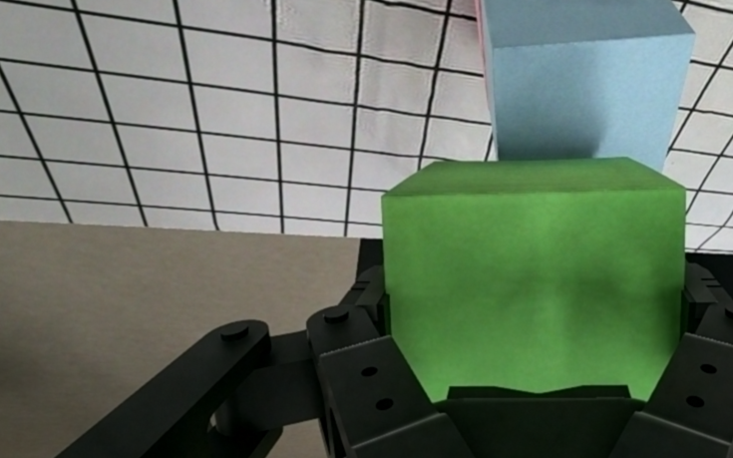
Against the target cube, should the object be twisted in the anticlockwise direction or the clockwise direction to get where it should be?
anticlockwise

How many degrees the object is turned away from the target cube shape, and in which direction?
2° clockwise

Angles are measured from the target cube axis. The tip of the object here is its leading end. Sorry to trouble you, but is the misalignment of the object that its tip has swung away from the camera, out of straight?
Yes

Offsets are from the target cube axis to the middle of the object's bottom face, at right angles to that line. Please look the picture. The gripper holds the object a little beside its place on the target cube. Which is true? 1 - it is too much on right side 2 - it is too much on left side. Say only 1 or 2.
2

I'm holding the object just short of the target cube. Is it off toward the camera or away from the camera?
It's off away from the camera.

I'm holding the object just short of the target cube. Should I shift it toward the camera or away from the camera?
I should shift it toward the camera.
